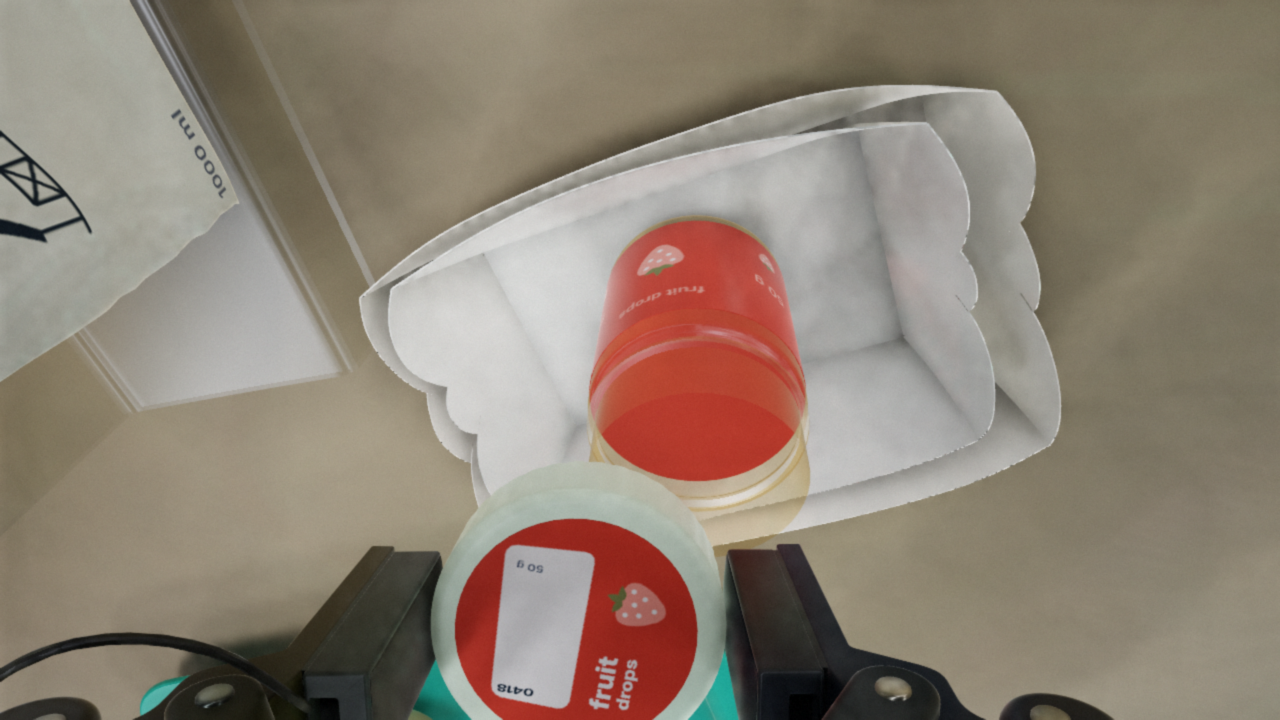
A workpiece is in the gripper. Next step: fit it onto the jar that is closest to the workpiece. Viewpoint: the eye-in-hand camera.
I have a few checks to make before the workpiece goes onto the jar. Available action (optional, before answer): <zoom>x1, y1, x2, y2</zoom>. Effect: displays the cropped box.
<zoom>210, 10, 920, 720</zoom>
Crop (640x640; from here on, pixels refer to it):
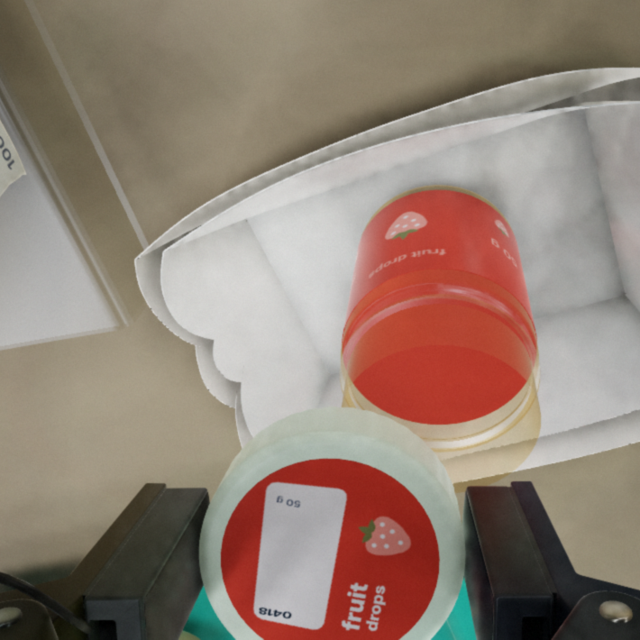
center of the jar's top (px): (439, 425)
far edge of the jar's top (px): (432, 495)
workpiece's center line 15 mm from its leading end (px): (332, 556)
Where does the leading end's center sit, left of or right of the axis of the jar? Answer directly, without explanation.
left
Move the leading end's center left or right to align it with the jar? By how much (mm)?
right, 22.4 mm
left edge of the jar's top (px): (338, 420)
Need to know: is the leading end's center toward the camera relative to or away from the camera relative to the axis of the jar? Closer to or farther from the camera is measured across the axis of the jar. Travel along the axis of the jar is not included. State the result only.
away
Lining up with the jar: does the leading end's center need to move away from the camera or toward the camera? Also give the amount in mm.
toward, 14.8 mm
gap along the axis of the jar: 18.0 mm
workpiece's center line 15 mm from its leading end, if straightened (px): (330, 580)
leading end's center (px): (337, 522)
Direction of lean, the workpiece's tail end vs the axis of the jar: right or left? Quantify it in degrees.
right, 1°
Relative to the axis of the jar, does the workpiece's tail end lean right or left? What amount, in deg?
right, 1°
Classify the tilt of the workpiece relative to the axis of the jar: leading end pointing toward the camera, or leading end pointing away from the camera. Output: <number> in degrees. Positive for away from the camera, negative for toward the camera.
24
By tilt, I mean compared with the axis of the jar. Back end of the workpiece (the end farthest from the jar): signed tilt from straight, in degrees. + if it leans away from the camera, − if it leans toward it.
-24°
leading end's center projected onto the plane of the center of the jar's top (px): (344, 464)
